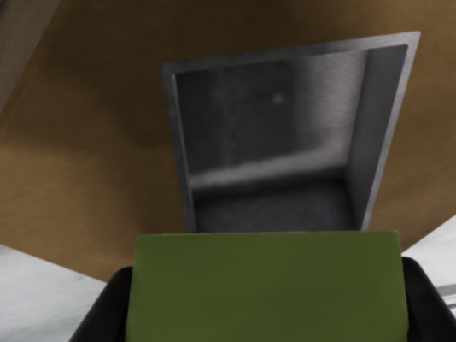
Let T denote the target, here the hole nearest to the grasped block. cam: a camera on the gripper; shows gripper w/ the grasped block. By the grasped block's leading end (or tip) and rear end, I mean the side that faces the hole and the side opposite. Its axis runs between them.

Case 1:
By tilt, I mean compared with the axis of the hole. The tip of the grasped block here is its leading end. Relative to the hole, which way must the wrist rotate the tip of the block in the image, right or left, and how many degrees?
Left, 10 degrees
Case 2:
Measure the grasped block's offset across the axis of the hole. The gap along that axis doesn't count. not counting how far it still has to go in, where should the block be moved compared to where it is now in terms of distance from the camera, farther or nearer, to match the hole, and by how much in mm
nearer, 3 mm
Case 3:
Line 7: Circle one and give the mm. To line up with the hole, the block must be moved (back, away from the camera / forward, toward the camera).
Forward, toward the camera, 3 mm
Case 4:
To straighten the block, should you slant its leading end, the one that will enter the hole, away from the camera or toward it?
away
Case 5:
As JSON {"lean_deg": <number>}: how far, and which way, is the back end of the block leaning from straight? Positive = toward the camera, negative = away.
{"lean_deg": -4}
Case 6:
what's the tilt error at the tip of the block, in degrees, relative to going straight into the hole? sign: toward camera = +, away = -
+4°
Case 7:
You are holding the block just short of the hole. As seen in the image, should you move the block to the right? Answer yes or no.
Yes
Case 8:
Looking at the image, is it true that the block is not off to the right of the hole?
Yes
